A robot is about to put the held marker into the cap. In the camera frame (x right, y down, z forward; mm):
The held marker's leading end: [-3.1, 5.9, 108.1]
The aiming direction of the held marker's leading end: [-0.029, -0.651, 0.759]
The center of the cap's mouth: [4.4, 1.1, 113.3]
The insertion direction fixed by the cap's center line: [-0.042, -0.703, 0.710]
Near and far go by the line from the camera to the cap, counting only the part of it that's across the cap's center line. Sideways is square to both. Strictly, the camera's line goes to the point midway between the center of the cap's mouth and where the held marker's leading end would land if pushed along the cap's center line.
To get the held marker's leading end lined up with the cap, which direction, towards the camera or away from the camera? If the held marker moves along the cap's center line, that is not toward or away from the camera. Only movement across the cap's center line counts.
away
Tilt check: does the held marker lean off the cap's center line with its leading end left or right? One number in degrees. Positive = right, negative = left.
1
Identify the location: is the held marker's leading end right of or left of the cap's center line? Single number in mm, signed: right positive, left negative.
-7.7
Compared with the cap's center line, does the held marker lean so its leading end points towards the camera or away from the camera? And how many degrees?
away, 4°
